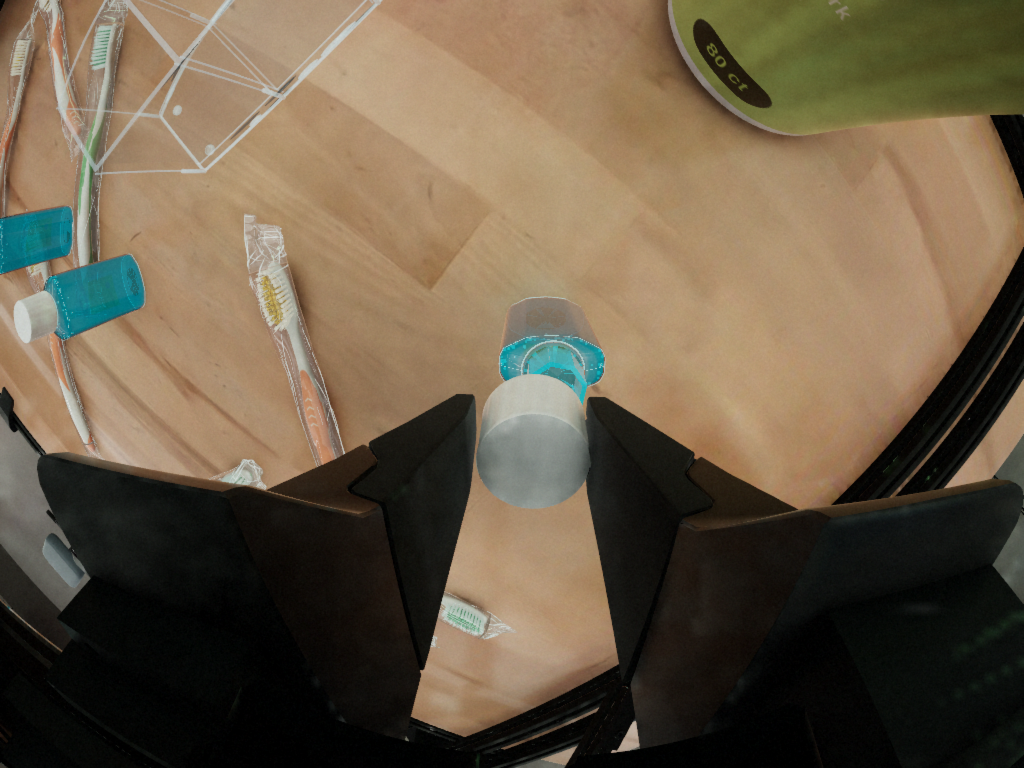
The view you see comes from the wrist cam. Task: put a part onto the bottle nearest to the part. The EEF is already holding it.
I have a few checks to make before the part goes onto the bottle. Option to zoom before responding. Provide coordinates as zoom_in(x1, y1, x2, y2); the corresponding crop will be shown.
zoom_in(440, 280, 660, 500)
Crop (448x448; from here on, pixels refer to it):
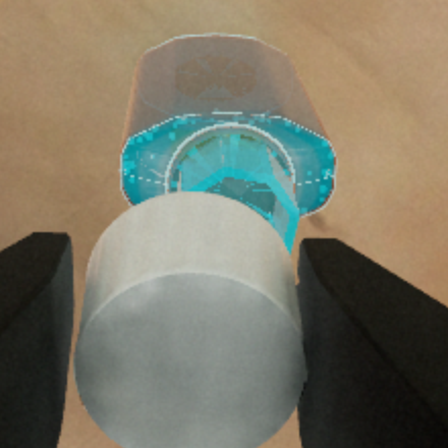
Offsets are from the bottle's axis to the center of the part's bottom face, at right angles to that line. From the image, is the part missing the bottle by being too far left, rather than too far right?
Yes
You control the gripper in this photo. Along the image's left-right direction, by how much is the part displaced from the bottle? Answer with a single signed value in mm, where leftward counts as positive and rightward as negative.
+6.3 mm
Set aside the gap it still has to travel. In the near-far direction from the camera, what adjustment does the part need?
Move it farther from the camera.
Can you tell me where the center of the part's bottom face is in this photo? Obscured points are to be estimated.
(190, 287)
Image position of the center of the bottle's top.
(236, 226)
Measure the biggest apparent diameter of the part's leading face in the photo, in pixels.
208
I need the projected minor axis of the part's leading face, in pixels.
184
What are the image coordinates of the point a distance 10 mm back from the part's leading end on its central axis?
(190, 332)
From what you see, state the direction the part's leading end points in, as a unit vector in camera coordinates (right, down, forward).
[0.04, -0.38, 0.92]
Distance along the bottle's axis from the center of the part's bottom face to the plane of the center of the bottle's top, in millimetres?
27.2 mm
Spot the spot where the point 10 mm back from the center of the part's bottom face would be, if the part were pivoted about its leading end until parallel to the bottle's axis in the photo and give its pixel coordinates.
(190, 332)
